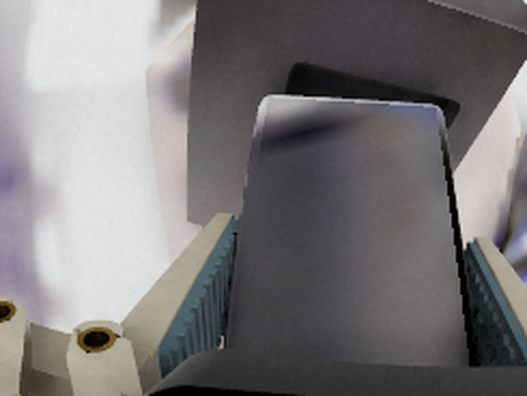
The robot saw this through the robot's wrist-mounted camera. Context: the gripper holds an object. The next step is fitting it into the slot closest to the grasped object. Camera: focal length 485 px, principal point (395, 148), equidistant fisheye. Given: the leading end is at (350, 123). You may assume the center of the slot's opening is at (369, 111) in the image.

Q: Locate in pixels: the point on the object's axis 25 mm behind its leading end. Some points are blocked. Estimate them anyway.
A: (349, 189)

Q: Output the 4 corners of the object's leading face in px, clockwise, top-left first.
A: (263, 91), (440, 102), (426, 151), (268, 143)

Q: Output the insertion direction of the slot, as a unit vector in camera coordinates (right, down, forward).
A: [-0.03, -0.72, 0.69]

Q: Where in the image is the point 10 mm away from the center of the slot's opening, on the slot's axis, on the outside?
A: (369, 133)

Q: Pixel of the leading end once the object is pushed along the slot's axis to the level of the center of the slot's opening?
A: (351, 109)

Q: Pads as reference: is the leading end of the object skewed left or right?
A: left

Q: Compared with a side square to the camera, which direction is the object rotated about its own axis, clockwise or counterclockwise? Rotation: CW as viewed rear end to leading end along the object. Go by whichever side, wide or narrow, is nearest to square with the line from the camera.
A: clockwise

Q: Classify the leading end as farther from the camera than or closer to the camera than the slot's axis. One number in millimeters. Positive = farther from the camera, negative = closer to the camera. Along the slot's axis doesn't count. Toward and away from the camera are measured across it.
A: 0

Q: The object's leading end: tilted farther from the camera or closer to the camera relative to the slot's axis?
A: closer

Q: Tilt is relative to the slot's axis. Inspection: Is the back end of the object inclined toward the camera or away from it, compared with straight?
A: The back end is inclined 3° away from the camera.

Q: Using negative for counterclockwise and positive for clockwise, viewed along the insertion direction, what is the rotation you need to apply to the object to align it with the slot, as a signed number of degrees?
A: +12°

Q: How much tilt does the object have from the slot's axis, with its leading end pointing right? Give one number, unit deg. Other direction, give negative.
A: -1

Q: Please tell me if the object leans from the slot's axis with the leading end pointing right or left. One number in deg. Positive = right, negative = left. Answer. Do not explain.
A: -1
